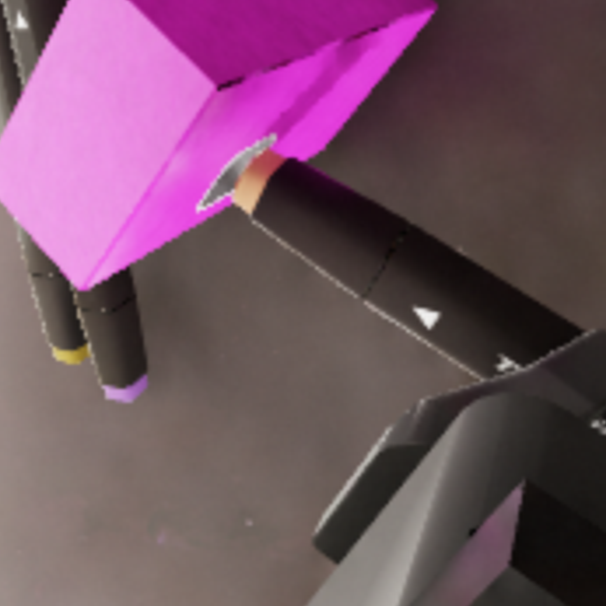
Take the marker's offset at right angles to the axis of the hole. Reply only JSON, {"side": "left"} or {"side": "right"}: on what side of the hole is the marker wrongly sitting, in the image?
{"side": "right"}
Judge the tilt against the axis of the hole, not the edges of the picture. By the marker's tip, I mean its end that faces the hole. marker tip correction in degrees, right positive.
12
